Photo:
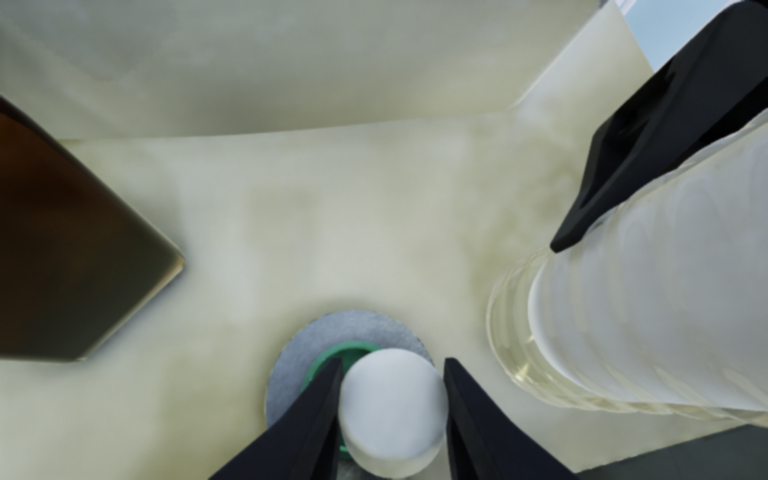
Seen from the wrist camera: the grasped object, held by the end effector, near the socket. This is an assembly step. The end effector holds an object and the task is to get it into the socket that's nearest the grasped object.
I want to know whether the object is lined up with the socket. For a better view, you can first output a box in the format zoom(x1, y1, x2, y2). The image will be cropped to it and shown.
zoom(220, 200, 500, 480)
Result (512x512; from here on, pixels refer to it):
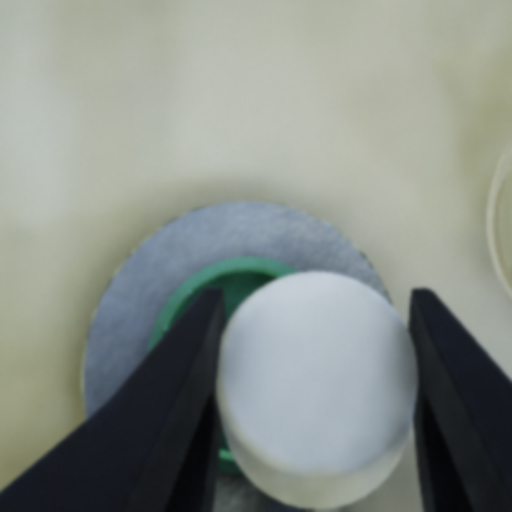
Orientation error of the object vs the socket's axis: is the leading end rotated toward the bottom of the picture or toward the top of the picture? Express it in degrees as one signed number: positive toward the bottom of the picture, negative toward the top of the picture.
25
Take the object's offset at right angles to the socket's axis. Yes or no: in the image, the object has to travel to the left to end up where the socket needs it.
Yes
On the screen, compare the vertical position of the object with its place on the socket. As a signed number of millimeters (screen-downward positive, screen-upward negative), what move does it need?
-5.5 mm
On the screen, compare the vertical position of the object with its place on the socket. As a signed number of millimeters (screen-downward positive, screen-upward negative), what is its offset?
+5.5 mm
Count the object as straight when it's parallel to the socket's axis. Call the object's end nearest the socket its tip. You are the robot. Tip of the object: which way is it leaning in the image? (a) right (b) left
a
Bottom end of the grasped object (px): (316, 400)
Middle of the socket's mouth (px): (247, 359)
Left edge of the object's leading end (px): (221, 407)
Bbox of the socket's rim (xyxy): [157, 267, 334, 460]
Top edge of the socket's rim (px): (250, 267)
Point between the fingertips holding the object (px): (317, 317)
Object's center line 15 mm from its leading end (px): (315, 360)
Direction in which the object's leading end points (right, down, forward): [0.03, 0.72, 0.69]
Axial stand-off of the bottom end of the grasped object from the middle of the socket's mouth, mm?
Can't tell exactly from nearly end-on: probably 11 to 26 mm. A look from the side would settle it.
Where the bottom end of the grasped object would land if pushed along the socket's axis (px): (302, 391)
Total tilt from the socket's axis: 27°
